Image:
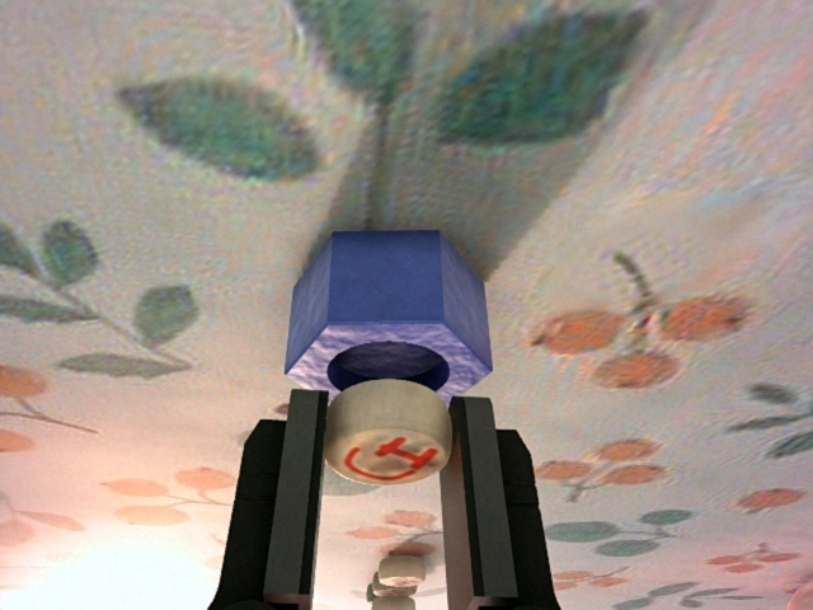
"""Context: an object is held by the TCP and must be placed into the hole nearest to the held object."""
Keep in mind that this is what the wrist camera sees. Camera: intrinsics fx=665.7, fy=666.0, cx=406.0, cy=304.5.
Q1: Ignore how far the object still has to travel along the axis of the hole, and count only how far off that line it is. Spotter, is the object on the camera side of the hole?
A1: Yes

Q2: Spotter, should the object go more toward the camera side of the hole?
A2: No

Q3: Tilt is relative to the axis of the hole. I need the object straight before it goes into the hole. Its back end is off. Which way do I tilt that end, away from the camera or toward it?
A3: Away from the camera.

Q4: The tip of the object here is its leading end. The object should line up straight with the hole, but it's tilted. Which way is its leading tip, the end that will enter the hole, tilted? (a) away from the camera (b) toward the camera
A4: a
